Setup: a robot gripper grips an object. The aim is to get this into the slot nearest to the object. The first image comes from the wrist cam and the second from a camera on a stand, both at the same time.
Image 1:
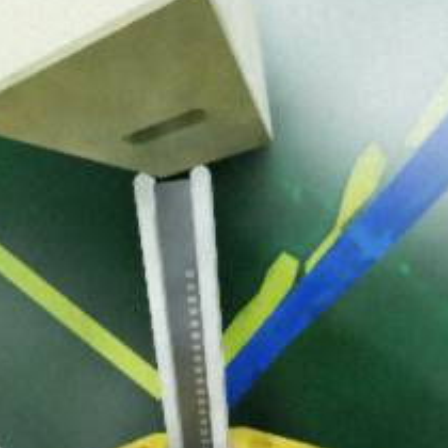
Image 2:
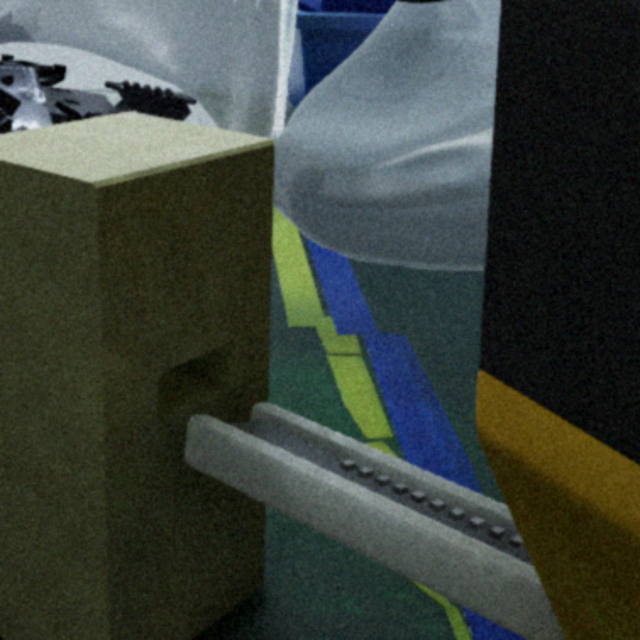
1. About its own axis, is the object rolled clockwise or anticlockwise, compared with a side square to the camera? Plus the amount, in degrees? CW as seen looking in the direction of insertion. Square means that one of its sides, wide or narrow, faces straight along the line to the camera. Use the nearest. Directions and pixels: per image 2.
Anticlockwise, 26°
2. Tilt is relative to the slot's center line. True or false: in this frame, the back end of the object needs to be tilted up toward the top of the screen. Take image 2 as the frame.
True
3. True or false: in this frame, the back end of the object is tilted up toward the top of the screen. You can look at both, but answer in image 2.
False
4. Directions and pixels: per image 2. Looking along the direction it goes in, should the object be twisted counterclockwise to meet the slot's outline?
Yes.
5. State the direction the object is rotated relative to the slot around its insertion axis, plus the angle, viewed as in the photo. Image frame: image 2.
clockwise, 10°
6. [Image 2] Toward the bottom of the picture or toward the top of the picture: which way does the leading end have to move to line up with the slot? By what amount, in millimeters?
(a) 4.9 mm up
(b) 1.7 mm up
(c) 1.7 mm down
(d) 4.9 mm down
a
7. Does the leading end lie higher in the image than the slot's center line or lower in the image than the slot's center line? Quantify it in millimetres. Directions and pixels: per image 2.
Lower, 4.9 mm
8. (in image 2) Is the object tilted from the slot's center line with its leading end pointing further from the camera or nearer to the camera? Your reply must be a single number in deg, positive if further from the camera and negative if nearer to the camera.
7
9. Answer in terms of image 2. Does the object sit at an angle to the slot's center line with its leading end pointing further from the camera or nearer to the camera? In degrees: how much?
Further, 7°
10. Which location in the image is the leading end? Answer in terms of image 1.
(171, 171)
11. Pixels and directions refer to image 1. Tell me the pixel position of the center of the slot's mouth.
(165, 128)
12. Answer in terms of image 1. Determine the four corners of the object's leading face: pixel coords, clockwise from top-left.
(131, 173), (207, 163), (210, 169), (140, 178)
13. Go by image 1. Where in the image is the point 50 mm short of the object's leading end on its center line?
(194, 392)
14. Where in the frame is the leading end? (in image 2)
(223, 429)
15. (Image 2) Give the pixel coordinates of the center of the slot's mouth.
(198, 381)
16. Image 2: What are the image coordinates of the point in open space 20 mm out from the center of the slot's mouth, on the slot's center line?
(313, 423)
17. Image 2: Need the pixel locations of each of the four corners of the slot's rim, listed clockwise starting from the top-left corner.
(157, 374), (235, 339), (234, 388), (158, 426)
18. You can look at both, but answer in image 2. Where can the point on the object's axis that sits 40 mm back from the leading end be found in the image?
(462, 542)
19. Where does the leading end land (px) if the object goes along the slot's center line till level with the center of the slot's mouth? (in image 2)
(188, 416)
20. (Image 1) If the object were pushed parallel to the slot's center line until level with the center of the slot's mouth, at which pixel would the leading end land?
(164, 136)
